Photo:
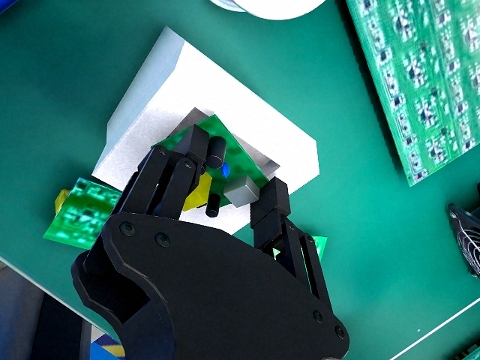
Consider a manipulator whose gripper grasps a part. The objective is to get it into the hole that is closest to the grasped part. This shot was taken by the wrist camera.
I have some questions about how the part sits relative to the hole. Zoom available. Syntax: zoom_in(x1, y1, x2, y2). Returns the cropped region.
zoom_in(110, 10, 330, 230)
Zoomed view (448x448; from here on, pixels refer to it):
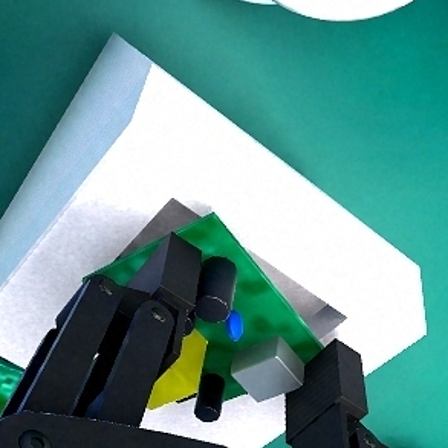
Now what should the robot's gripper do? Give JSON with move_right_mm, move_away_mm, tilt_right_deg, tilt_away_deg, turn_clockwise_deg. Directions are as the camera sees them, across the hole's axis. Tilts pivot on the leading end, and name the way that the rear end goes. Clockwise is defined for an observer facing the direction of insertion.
{"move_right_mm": 0.1, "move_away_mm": 0.4, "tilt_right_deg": 1, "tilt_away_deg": 0, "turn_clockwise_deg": -17}
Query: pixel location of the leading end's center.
(211, 318)
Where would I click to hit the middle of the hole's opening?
(213, 307)
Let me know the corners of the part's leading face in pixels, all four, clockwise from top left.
(82, 277), (214, 210), (333, 357), (210, 403)
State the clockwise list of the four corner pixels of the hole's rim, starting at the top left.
(172, 197), (348, 317), (247, 395), (80, 297)
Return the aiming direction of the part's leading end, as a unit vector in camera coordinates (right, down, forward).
[0.09, -0.71, 0.70]
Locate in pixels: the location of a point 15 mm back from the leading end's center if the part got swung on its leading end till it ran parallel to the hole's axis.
(203, 366)
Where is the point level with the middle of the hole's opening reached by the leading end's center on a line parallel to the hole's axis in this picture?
(213, 306)
